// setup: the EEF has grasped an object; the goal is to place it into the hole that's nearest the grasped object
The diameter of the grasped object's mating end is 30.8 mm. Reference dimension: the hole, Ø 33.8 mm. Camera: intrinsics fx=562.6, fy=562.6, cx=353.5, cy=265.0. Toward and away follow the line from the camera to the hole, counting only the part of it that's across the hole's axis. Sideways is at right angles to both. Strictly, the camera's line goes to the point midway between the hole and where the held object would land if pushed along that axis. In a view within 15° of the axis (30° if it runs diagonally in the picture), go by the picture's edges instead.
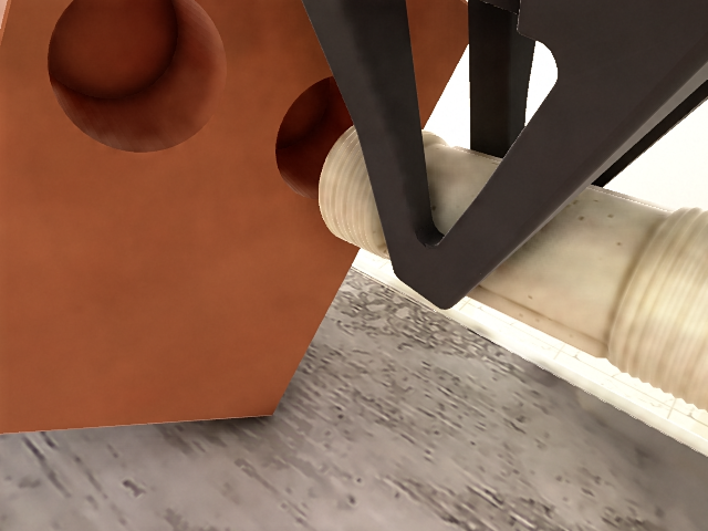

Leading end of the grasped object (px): (361, 179)
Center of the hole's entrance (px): (335, 140)
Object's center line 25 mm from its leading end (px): (443, 210)
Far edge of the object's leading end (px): (389, 203)
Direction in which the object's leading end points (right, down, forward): [-0.72, -0.36, 0.60]
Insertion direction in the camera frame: [-0.52, -0.54, 0.66]
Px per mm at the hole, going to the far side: 3.1
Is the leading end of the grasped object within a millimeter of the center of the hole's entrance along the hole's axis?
No
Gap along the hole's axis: 13 mm
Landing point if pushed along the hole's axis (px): (336, 158)
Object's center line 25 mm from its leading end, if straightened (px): (421, 229)
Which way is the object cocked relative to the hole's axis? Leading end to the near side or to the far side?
Near side
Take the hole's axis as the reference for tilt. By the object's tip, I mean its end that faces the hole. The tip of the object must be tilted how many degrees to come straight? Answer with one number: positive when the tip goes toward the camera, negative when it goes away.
-6°
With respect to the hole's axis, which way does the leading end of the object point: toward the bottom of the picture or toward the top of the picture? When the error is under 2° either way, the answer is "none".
Down
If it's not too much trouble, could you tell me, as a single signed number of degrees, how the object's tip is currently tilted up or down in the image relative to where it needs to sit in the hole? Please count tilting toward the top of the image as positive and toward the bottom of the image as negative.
-14°
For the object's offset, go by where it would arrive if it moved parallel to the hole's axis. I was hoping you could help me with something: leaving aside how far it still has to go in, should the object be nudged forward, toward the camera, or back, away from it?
forward
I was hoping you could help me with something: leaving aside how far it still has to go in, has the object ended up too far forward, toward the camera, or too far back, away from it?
back
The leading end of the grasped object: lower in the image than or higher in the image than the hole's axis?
Lower
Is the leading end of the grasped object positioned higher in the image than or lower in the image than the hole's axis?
Lower
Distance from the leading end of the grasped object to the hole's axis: 5 mm
